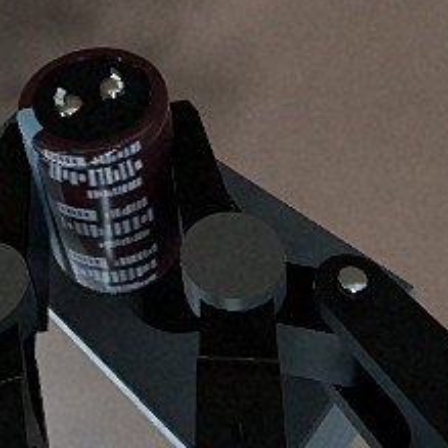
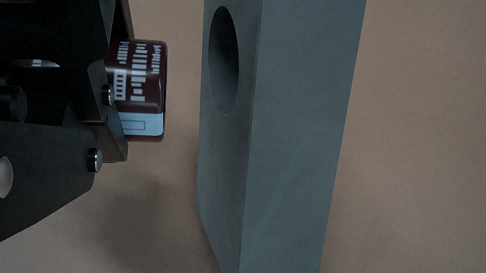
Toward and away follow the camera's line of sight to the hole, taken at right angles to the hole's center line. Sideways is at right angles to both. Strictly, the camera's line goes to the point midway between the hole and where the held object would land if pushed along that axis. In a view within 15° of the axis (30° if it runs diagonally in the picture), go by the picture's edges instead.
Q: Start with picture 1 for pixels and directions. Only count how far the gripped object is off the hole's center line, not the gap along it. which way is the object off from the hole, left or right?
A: left
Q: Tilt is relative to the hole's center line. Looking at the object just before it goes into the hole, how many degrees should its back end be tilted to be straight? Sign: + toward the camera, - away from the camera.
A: +3°
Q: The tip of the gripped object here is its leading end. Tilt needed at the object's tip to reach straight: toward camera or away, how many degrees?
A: Away, 3°
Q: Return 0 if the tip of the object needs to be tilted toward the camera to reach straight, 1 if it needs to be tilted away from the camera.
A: 1
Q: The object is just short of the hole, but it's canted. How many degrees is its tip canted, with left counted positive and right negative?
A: +12°
